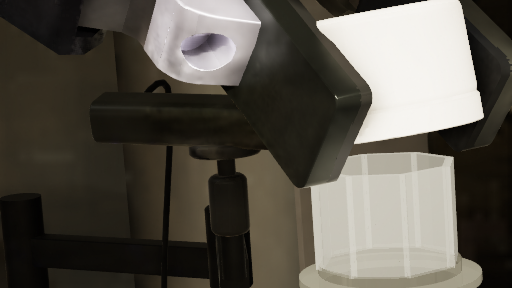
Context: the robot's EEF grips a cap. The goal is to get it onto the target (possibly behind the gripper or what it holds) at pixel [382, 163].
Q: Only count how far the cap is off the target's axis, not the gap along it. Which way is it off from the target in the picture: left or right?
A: Right
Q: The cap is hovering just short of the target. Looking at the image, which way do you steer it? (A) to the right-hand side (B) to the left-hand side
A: B
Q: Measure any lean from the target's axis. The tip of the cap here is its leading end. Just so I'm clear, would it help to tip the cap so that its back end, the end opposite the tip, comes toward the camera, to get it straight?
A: Yes
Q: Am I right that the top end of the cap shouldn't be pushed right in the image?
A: No
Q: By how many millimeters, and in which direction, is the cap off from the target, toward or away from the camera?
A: 2 mm toward the camera
